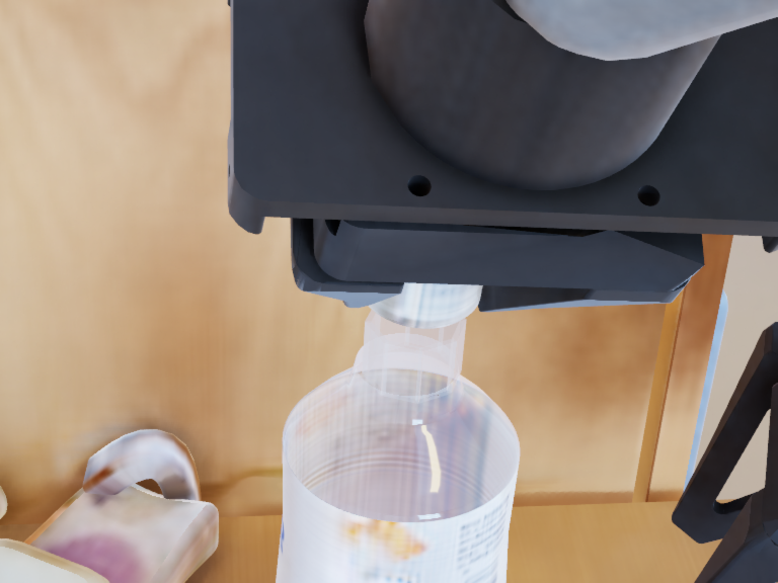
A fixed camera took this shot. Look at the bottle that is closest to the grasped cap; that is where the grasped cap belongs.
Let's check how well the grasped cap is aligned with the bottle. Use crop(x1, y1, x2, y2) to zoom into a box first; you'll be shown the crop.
crop(330, 210, 530, 410)
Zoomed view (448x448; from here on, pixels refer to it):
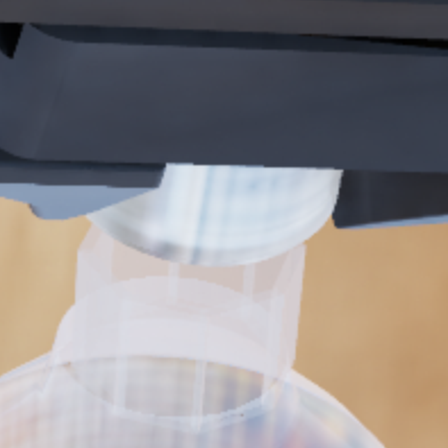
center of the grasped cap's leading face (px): [194, 185]
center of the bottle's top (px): [192, 248]
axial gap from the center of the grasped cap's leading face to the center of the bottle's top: 9 mm
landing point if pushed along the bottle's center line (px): [189, 253]

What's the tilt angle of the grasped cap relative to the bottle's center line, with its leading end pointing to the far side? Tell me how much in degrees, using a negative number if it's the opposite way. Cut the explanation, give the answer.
3.8

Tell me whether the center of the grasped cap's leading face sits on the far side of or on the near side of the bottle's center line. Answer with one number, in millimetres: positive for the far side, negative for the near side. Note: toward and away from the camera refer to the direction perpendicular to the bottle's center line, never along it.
-1

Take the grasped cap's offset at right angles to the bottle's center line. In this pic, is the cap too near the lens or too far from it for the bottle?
Too near

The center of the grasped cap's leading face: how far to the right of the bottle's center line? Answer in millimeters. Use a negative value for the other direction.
0

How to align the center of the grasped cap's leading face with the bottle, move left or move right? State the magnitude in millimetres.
0 mm

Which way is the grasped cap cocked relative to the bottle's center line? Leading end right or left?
left

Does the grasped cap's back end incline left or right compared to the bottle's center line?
right
